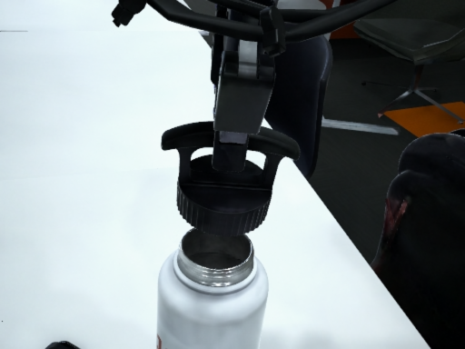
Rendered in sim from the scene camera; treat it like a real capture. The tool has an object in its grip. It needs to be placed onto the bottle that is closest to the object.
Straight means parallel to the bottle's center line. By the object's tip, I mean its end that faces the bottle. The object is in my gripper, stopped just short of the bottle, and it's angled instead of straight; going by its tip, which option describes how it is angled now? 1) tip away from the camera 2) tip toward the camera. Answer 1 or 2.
1
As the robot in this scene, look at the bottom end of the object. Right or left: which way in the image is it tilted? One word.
left
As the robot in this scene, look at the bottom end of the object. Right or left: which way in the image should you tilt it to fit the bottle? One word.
right
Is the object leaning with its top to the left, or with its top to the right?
Top to the right
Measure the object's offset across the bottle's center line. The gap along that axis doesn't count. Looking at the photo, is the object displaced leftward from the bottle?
No
